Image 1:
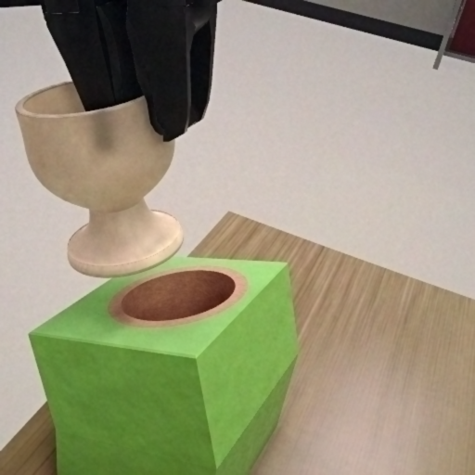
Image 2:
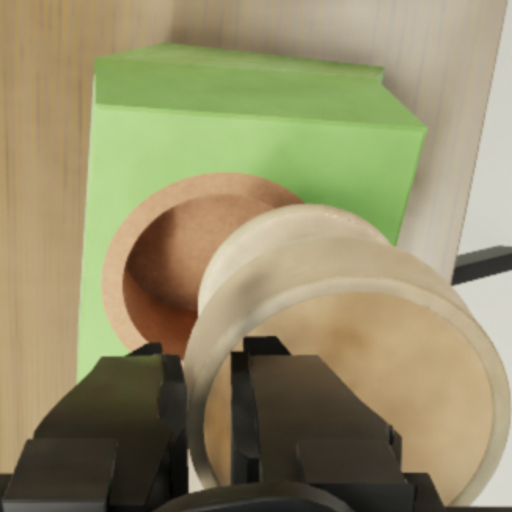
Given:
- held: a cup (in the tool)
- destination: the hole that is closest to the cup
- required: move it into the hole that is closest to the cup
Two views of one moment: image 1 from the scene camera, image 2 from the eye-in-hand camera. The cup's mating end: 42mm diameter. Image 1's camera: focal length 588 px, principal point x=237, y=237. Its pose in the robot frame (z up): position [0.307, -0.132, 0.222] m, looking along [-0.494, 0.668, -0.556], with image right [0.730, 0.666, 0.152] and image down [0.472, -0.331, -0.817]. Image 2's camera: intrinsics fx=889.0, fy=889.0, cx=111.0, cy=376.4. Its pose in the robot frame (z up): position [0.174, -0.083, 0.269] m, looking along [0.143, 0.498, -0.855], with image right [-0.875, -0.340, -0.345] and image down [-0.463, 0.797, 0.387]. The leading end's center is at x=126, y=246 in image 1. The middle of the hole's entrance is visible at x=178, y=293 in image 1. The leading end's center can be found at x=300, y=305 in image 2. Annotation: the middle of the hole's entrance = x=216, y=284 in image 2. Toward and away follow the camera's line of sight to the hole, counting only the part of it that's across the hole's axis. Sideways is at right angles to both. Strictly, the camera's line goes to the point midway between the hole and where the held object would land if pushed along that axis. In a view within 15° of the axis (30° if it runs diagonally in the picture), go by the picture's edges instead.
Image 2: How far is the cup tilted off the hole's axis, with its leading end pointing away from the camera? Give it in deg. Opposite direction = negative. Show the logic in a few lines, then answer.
Leading end at x=300, y=305
20 mm back along its center line: x=313, y=340
If it were straight, that would be at x=322, y=355
The difference has a component of 16.3 px closer to the camera
At about 4.54 px/mm, that's 16.3 / 4.54 = 3.6 mm
Its tail end leans asin(3.6 / 20) = 10° that way, so its leading end points farther from the camera
=> 10
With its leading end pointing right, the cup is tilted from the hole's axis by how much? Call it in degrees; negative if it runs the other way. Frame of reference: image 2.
2
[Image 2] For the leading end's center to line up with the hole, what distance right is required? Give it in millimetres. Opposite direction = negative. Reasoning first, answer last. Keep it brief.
Leading end at x=300, y=305, hole at x=216, y=284
Gap along the axis ≈ 21.0 mm
Pushed straight in, it lands at x=282, y=261
Its miss has a component of 69.5 px right
Scale that way ≈ 4.5 px/mm
Offset = 69.5 / 4.5 = 15.4 mm
=> -15.4
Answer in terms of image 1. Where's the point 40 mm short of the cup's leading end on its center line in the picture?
x=102, y=142
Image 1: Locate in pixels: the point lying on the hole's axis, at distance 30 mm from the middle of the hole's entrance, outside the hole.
x=163, y=217
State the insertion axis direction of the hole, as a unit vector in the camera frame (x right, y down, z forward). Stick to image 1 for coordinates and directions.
[0.14, 0.94, 0.32]
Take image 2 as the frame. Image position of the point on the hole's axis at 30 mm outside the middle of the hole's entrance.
x=234, y=351
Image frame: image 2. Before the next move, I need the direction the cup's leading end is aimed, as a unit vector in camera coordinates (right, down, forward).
[0.08, -0.40, 0.91]
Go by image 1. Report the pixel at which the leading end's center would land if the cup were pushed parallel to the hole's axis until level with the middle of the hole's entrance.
x=137, y=298
